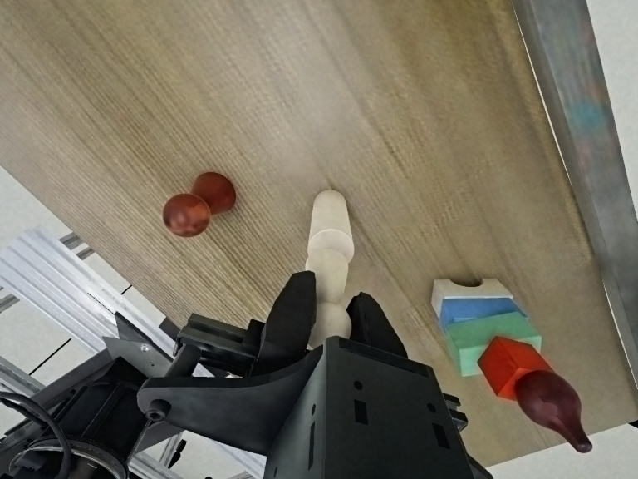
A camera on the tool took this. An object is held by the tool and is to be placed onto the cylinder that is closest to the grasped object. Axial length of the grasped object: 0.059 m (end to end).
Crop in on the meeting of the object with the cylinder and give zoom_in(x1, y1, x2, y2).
zoom_in(230, 200, 410, 380)
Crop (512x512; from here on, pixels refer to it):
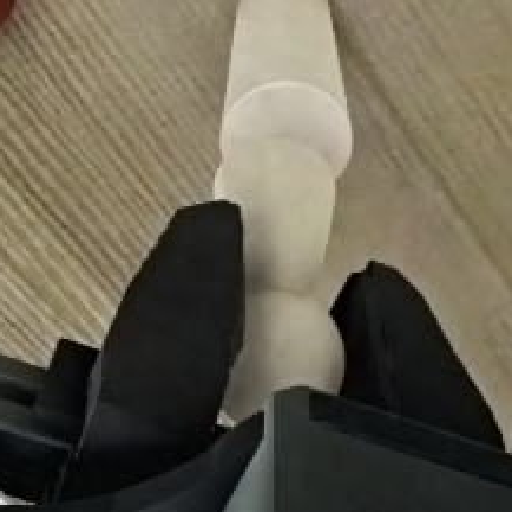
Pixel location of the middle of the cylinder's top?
(286, 145)
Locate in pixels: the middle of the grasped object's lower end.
(274, 188)
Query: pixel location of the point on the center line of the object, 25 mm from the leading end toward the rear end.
(274, 263)
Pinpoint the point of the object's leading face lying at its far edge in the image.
(275, 239)
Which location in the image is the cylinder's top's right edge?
(353, 145)
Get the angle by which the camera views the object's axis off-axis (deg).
31
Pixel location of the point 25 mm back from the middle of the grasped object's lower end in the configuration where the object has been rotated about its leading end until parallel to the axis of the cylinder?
(274, 262)
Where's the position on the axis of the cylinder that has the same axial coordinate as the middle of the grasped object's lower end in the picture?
(287, 189)
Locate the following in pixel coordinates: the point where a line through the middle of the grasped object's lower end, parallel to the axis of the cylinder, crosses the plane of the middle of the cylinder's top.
(274, 144)
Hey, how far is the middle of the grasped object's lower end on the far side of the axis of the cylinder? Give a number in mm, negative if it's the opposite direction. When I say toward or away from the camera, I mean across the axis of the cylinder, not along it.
-0.3
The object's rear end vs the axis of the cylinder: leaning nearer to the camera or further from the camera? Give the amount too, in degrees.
0°
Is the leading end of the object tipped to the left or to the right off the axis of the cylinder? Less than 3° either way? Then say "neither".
neither
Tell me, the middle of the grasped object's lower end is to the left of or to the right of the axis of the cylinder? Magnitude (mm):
2.5 mm left
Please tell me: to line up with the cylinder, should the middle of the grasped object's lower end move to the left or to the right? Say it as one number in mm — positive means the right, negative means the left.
2.5
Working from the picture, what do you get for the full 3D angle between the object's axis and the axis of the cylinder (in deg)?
0
